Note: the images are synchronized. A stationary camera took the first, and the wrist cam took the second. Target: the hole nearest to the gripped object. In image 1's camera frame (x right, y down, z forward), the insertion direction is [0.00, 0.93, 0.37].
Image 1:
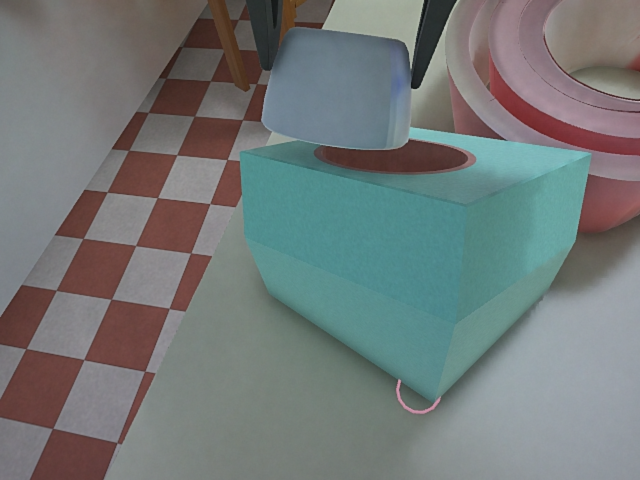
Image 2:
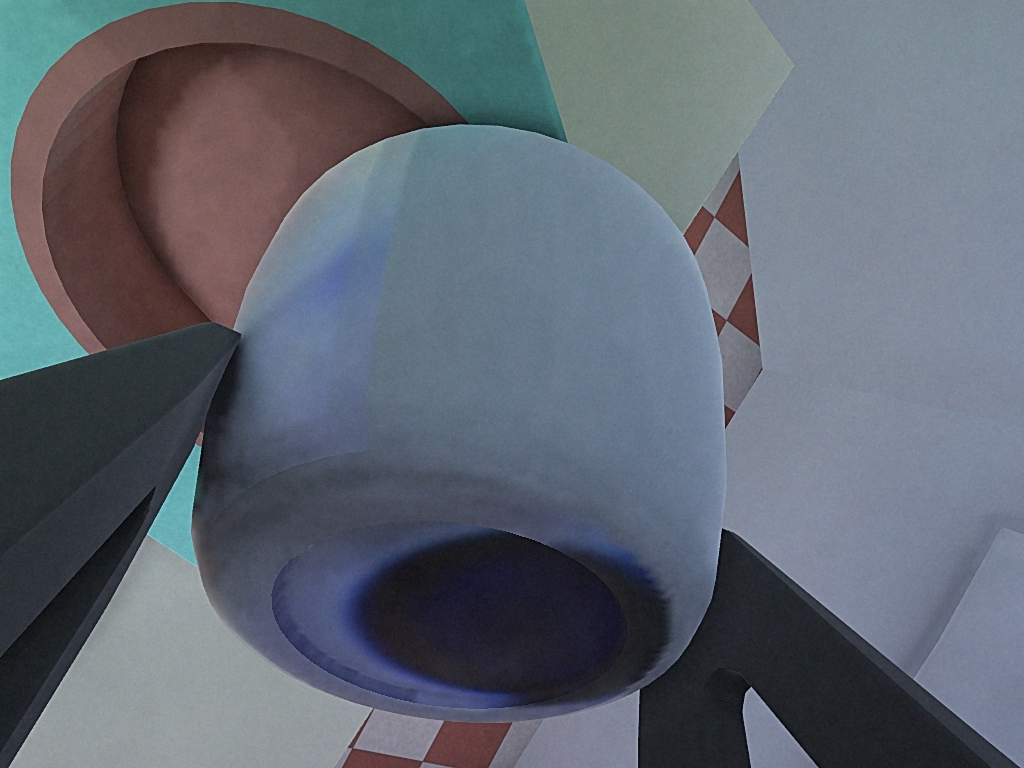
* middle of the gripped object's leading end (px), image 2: (475, 371)
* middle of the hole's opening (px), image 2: (288, 311)
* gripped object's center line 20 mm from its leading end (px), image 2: (459, 483)
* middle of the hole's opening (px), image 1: (393, 152)

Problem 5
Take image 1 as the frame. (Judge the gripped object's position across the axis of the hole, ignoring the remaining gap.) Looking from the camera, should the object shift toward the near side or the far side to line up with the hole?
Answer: Far side

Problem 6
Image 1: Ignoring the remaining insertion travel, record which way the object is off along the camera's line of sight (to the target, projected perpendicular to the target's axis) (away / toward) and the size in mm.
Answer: Toward, 9.6 mm
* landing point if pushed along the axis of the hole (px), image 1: (334, 156)

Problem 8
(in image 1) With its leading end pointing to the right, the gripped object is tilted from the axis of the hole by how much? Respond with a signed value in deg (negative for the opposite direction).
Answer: -7
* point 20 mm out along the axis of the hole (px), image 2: (257, 410)

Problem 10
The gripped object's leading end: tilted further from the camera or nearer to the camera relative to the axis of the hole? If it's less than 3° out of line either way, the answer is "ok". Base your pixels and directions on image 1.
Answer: ok
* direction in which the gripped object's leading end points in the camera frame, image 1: [-0.12, 0.93, 0.36]
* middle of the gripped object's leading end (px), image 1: (335, 132)
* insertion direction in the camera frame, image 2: [-0.07, -0.69, 0.72]
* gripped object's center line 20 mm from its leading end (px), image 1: (341, 83)
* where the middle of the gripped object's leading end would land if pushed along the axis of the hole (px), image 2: (473, 326)
